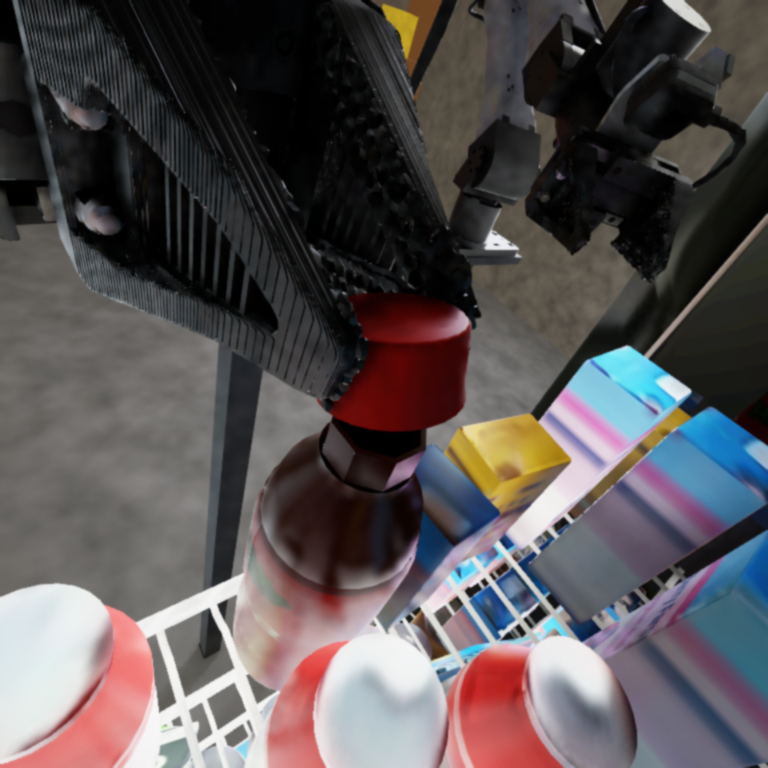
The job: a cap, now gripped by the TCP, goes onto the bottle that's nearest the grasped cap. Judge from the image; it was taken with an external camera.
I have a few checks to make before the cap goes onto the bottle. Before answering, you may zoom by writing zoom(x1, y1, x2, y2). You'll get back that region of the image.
zoom(190, 200, 530, 540)
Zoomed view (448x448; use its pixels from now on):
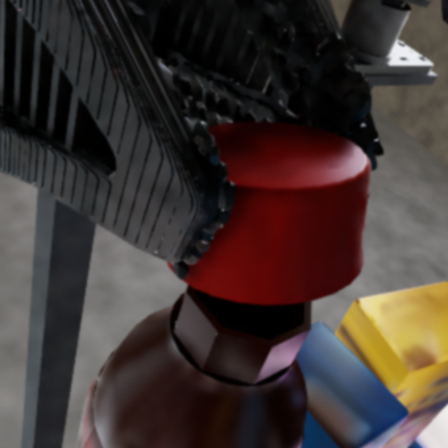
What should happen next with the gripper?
Tilt the cap's top 17° right and 7° closer to the camera, pivoting on its bottom. Shift the cap 1.4 mm right and 6.7 mm farther from the camera. Then slide it straight on.
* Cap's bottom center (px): (264, 247)
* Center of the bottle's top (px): (253, 292)
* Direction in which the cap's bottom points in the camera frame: [-0.04, 0.88, 0.48]
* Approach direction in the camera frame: [-0.30, 0.73, 0.61]
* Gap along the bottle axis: 15.9 mm
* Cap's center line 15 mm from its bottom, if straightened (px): (296, 169)
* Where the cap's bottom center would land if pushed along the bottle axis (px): (236, 314)
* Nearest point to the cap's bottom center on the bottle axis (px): (281, 227)
